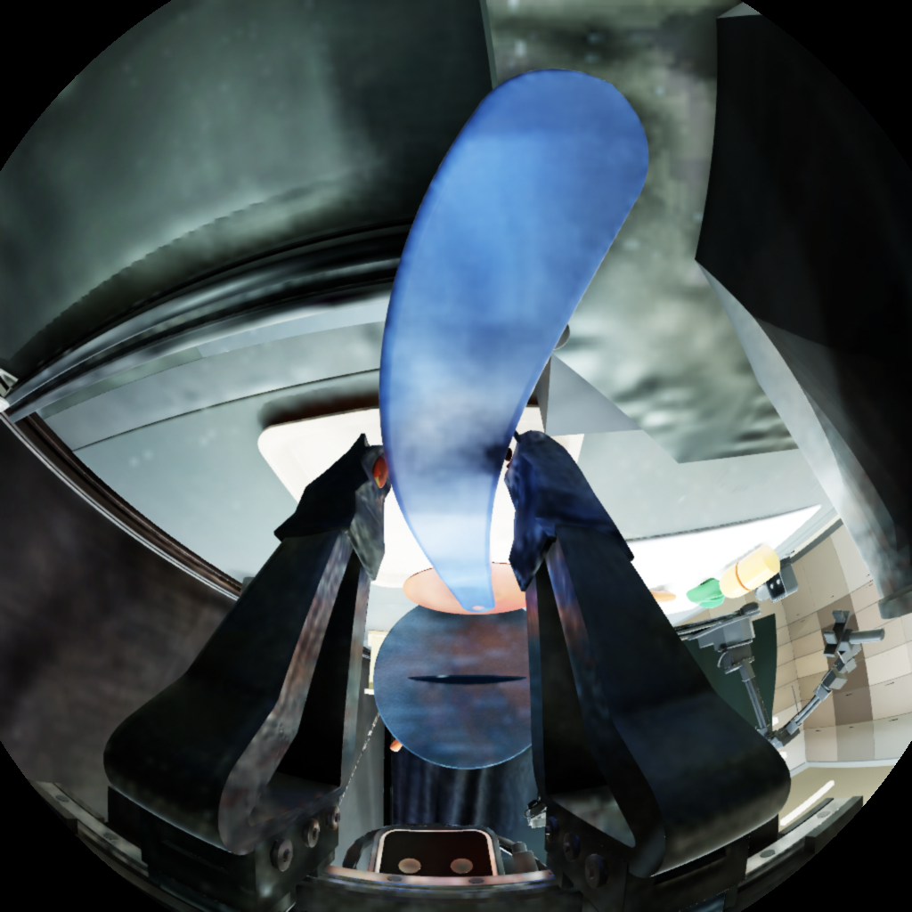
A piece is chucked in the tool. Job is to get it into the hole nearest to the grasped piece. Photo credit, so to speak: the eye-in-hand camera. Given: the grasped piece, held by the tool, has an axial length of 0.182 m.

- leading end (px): (476, 613)
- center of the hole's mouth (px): (466, 679)
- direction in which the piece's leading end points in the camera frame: [0.03, 0.67, 0.75]
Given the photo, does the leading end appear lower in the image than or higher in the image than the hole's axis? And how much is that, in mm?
31.4 mm higher
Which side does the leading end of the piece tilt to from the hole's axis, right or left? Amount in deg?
1 degree left
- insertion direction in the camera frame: [0.04, 0.61, 0.79]
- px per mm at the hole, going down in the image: 2.1
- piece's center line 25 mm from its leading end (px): (478, 596)
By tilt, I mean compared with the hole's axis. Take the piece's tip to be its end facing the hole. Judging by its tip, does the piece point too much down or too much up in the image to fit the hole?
down
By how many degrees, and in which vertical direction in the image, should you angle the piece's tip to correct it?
4° up
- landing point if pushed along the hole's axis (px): (476, 614)
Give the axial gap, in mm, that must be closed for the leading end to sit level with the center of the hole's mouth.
Unclear when looking along the axis: probably 0 to 6 mm. A look from the side would help.
